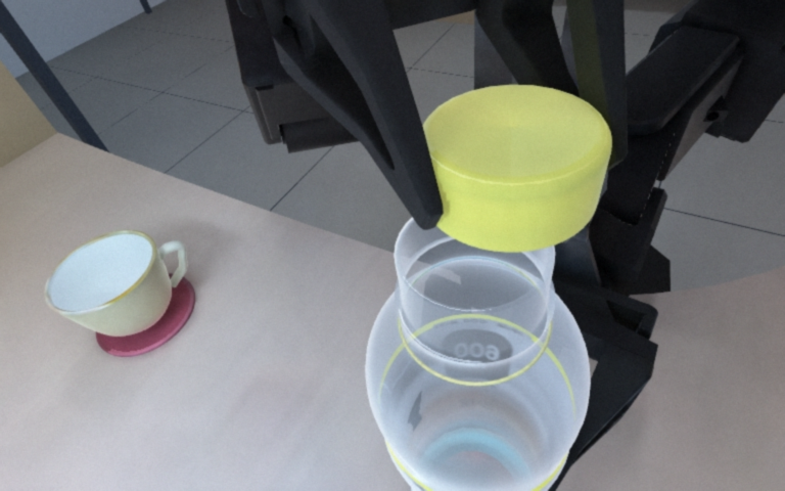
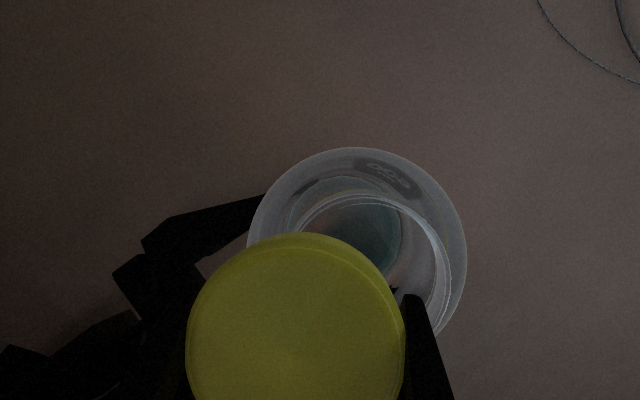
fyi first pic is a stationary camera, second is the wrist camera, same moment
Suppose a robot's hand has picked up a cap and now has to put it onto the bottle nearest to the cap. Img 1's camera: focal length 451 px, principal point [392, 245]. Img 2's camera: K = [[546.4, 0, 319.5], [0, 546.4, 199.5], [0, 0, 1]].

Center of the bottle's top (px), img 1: [472, 247]
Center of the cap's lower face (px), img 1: [506, 191]
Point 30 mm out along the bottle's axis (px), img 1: [472, 139]
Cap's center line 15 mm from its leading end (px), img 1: [510, 139]
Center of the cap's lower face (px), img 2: [301, 328]
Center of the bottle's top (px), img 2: [367, 280]
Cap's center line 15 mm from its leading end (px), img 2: [295, 349]
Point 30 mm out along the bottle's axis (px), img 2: [377, 306]
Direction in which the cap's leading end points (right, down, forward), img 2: [0.04, -0.02, 1.00]
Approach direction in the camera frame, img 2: [0.03, 0.01, 1.00]
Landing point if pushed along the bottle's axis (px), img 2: [302, 324]
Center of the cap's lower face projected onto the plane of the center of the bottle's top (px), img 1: [505, 202]

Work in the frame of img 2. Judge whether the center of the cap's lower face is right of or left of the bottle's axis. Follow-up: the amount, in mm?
Left, 14.3 mm

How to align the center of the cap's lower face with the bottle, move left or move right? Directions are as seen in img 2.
Right

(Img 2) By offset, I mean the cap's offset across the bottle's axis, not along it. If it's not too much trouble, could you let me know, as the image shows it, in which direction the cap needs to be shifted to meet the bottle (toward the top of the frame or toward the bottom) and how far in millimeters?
Toward the top of the frame, 9.8 mm

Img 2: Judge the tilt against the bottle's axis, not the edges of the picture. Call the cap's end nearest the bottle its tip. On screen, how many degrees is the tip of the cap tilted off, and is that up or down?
2°, up
